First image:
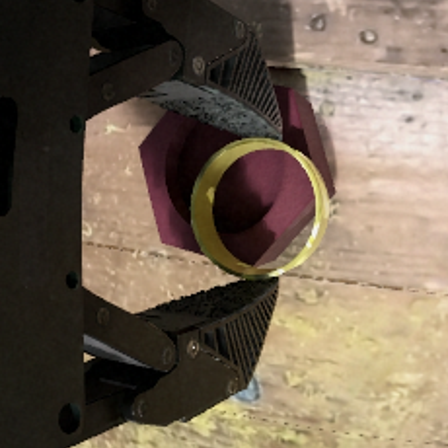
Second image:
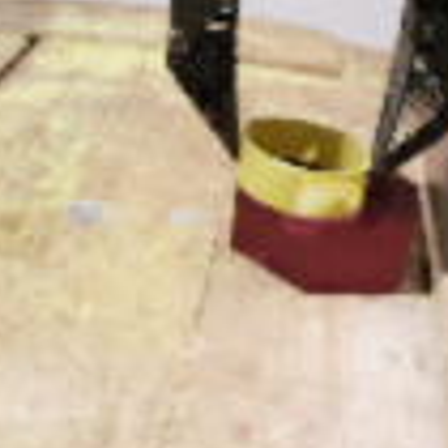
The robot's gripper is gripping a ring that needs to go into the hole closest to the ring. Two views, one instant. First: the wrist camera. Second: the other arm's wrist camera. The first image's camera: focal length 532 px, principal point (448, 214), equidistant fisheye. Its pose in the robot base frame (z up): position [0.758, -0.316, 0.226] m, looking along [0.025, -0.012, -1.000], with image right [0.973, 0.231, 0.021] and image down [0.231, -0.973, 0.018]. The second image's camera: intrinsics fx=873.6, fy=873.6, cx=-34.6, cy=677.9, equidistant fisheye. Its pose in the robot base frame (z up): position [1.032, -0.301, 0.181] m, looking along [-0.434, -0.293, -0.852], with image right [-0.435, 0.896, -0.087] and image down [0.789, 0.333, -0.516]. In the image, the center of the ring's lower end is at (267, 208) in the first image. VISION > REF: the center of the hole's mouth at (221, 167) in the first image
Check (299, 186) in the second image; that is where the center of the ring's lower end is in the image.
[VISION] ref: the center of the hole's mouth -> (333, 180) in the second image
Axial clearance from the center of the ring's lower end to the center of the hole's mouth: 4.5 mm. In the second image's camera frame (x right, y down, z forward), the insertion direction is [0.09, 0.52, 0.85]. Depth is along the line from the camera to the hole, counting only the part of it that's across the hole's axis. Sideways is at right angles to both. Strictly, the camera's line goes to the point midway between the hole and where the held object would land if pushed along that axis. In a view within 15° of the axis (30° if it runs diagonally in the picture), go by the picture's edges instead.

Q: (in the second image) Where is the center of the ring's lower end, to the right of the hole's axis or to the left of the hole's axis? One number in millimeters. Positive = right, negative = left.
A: -14
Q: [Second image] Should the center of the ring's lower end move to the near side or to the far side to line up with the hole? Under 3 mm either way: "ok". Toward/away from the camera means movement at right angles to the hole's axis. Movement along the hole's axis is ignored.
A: far side
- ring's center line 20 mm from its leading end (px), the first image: (253, 208)
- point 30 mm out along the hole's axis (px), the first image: (190, 161)
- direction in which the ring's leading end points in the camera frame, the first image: [-0.08, 0.00, 1.00]
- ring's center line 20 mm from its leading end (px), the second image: (306, 144)
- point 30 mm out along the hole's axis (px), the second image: (343, 118)
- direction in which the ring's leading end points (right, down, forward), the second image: [0.08, 0.46, 0.88]
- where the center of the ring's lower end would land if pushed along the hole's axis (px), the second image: (297, 195)
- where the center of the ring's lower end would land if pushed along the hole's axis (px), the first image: (270, 208)
